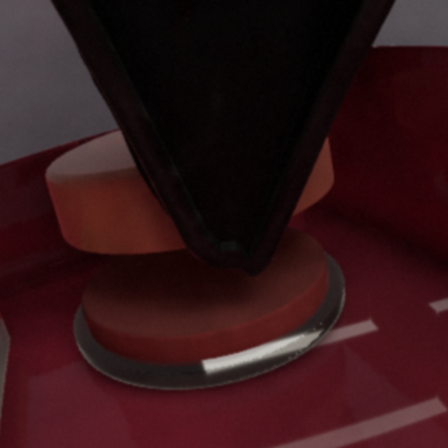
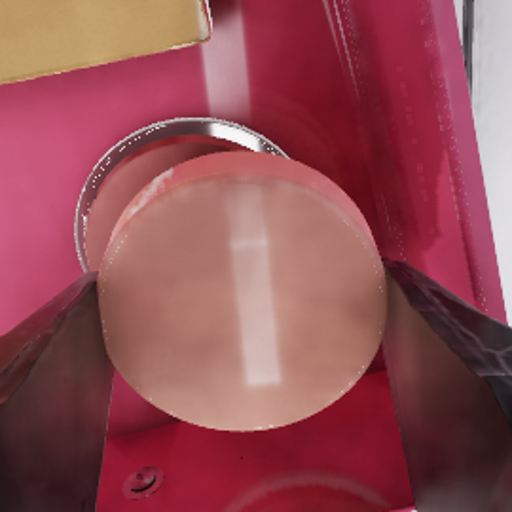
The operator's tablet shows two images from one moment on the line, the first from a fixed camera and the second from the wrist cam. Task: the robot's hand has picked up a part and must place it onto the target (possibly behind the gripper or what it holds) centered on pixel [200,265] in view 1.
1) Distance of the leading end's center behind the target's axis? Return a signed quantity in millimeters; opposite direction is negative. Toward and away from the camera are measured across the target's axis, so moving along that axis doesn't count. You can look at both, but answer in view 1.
+10

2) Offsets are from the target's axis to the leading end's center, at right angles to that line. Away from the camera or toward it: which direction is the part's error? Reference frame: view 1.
Away from the camera.

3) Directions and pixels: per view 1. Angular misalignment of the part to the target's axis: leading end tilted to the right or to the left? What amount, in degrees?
1 degree right

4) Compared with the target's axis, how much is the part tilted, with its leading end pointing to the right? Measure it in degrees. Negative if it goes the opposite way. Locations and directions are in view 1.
+1
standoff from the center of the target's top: 12 mm

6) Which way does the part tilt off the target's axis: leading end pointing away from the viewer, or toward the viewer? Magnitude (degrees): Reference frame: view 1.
1 degree away
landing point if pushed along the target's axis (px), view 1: (206, 245)
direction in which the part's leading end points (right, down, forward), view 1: [0.23, 0.84, 0.49]
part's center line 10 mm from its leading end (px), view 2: (242, 305)
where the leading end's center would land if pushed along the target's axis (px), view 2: (241, 257)
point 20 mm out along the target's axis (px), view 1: (178, 166)
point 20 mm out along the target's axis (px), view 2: (191, 294)
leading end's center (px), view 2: (242, 282)
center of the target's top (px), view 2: (196, 249)
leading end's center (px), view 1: (195, 194)

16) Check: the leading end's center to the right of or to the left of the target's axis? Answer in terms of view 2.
right

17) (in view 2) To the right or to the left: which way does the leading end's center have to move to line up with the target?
left

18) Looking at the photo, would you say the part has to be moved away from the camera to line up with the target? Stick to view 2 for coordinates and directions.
No
